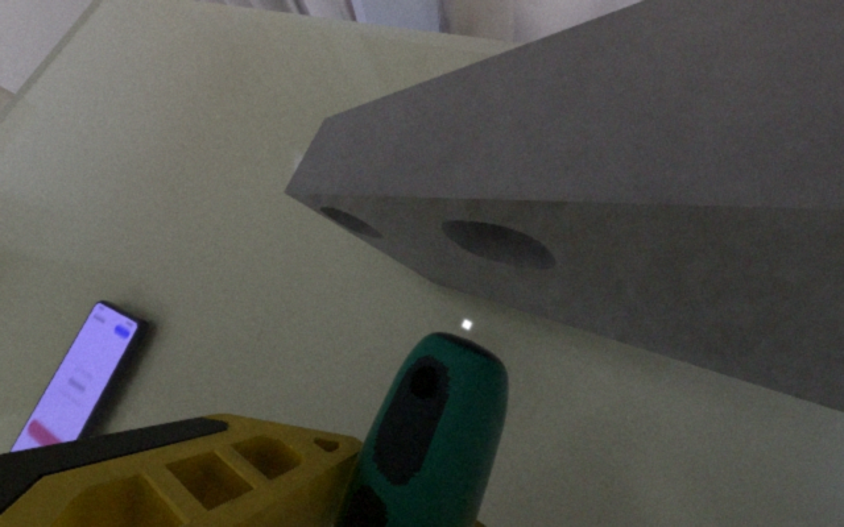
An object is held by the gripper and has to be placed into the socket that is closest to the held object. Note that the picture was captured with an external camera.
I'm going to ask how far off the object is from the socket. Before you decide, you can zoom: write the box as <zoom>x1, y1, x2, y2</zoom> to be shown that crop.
<zoom>260, 127, 660, 527</zoom>
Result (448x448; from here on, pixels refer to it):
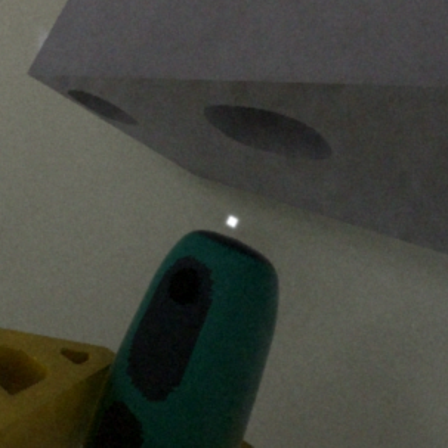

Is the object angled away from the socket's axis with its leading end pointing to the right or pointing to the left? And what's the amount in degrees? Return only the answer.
0.2 deg left

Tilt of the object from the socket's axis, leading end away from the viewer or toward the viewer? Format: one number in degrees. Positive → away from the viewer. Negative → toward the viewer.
1.9
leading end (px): x=235, y=238
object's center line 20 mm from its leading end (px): x=202, y=324
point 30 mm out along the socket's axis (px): x=217, y=249
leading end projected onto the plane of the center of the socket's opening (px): x=274, y=139
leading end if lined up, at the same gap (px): x=223, y=233
